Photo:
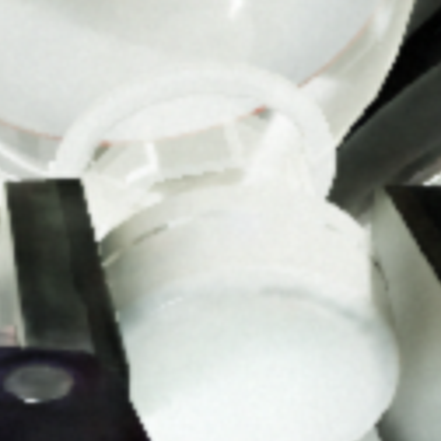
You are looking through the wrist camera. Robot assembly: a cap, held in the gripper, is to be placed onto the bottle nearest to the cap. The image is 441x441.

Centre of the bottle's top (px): x=206, y=242
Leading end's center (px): x=224, y=295
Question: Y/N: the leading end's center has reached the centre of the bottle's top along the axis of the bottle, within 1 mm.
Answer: No
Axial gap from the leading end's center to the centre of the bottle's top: 12.4 mm
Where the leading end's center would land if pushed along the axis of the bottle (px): x=201, y=202
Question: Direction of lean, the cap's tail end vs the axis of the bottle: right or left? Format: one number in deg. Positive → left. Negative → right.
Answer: 2
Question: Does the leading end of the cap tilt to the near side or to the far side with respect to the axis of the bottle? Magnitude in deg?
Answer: 0°
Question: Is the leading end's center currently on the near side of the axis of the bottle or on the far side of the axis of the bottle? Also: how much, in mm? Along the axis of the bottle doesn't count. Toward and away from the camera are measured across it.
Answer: Near side, 5.5 mm
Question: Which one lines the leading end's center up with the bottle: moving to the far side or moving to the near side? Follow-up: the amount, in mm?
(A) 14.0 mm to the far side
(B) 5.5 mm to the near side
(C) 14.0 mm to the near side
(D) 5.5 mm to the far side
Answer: D
